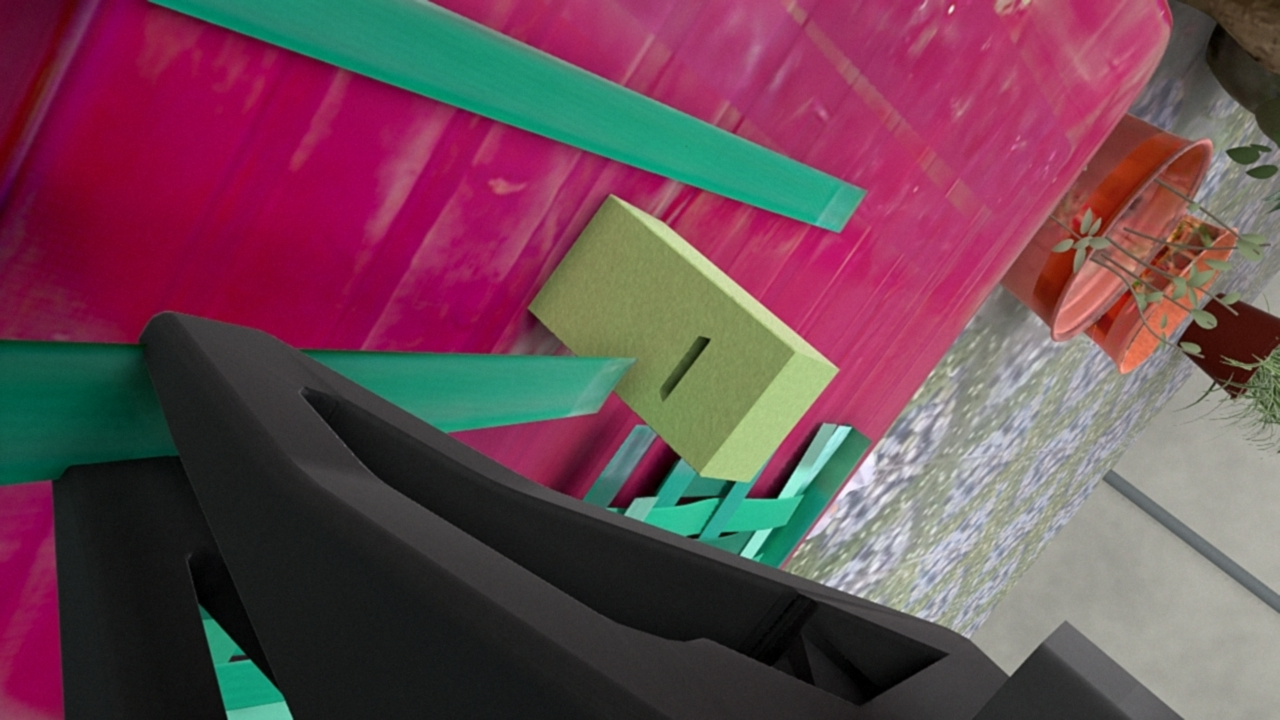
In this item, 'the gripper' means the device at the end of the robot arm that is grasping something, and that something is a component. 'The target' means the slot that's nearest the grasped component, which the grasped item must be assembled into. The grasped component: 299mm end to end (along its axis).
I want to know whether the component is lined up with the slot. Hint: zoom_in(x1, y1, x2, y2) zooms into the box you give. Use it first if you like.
zoom_in(410, 230, 780, 600)
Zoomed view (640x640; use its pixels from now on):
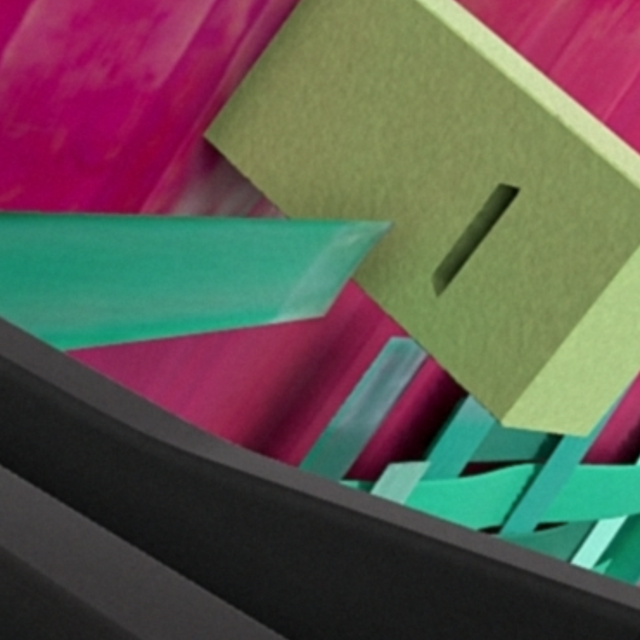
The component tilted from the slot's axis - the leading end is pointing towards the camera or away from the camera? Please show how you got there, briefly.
If it were straight, the component would be seen about 30° from end-on
It's seen about 17° from end-on
Its rear end leans 30 - 17 = 13° towards the camera, so its leading end points away from the camera
Final answer: away
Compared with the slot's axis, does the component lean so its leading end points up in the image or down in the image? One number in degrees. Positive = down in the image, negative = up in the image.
-4
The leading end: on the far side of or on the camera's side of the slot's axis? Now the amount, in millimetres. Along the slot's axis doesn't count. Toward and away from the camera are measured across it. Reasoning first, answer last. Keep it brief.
Leading end at [358, 268], slot at [471, 237]
Gap along the axis ≈ 2.6 mm
Pushed straight in, it lands at [368, 270]
Its miss has a component of 90.6 px away from the camera
Scale that way ≈ 6.93 px/mm
Offset = 90.6 / 6.93 = 13.1 mm
Final answer: 13.1 mm to the far side
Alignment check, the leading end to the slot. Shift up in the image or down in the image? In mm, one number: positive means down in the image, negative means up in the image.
-7.6
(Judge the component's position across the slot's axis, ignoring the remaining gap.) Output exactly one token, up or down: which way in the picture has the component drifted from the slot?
down
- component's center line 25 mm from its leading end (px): [293, 270]
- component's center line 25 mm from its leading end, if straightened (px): [252, 241]
